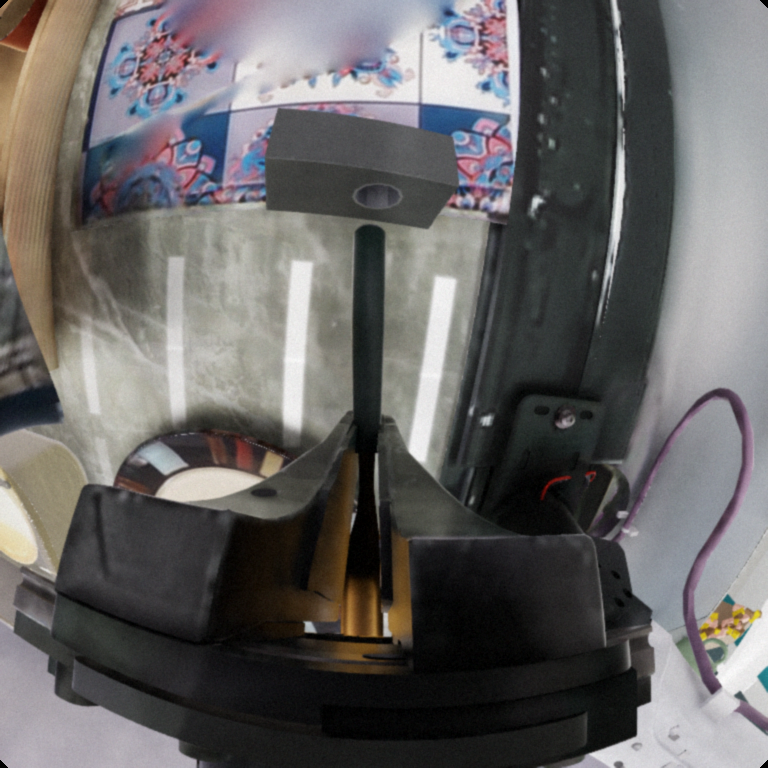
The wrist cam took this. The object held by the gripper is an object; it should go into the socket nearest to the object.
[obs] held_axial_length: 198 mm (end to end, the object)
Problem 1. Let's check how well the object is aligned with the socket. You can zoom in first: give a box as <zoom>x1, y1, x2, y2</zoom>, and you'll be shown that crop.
<zoom>270, 150, 450, 330</zoom>
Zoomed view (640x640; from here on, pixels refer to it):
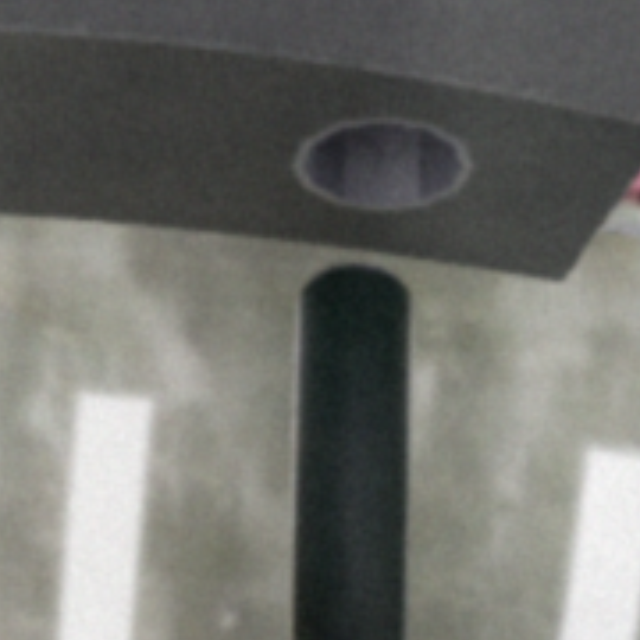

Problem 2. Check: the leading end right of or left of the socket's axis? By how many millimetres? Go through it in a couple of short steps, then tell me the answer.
Leading end at [355, 276], socket at [382, 165]
Gap along the axis ≈ 8.5 mm
Pushed straight in, it lands at [357, 219]
Its miss has a component of 23.4 px left
Scale that way ≈ 8.7 px/mm
Offset = 23.4 / 8.7 = 2.7 mm
Answer: Left, 2.7 mm

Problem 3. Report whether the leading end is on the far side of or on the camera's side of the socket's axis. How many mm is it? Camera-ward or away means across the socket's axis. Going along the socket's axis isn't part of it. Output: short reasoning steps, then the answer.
Leading end at [355, 276], socket at [382, 165]
Gap along the axis ≈ 8.5 mm
Pushed straight in, it lands at [357, 219]
Its miss has a component of 53.6 px away from the camera
Scale that way ≈ 5.01 px/mm
Offset = 53.6 / 5.01 = 10.7 mm
Answer: Far side, 10.7 mm

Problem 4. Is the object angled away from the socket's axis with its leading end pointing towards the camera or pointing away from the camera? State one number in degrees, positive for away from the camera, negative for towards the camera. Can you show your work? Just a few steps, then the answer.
Leading end at [355, 276]
30 mm back along its center line: [350, 509]
If it were straight, that would be at [349, 509]
The difference has a component of 0.8 px towards the camera
At about 3.61 px/mm, that's 0.8 / 3.61 = 0.2 mm
Its back end leans asin(0.2 / 30) = 0° that way
Answer: 0
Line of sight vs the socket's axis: 52°
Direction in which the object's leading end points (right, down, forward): [0.01, -0.99, 0.16]
